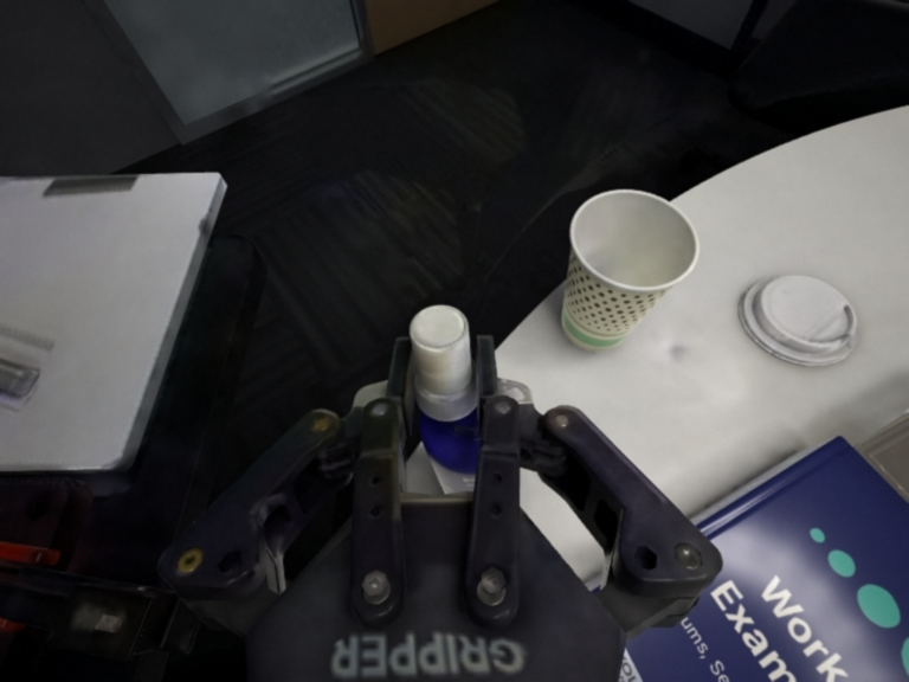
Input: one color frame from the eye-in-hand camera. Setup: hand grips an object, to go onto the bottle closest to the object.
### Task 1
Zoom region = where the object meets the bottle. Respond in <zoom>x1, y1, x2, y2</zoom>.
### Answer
<zoom>360, 310, 520, 470</zoom>
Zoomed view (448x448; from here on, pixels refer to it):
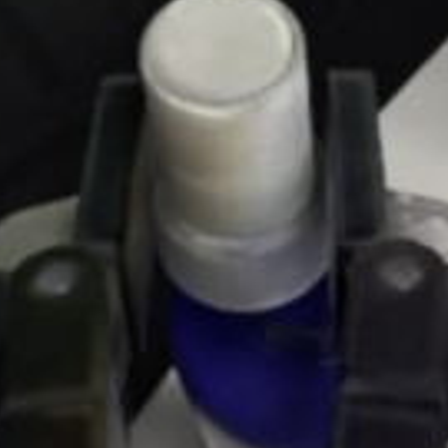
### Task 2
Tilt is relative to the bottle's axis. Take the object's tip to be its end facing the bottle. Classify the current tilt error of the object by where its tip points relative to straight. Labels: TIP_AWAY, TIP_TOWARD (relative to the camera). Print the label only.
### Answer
TIP_TOWARD
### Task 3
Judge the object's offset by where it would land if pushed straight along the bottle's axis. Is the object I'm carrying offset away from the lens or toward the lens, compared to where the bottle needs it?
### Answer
It's offset away from the lens.
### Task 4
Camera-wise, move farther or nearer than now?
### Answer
Nearer
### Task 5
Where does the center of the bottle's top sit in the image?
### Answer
(304, 270)
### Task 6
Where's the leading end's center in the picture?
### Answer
(247, 230)
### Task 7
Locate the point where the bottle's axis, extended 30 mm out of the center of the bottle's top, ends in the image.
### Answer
(299, 196)
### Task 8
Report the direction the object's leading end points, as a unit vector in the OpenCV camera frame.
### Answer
[0.06, 0.60, 0.80]
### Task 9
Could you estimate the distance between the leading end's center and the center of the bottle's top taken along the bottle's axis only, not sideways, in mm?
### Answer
8.8 mm
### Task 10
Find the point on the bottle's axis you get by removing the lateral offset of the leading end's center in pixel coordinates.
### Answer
(303, 251)
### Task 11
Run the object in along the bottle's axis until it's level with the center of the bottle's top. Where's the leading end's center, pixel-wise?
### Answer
(250, 250)
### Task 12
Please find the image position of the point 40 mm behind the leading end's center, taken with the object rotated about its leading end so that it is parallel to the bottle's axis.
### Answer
(227, 113)
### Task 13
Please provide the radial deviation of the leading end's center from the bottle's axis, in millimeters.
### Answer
9.6 mm
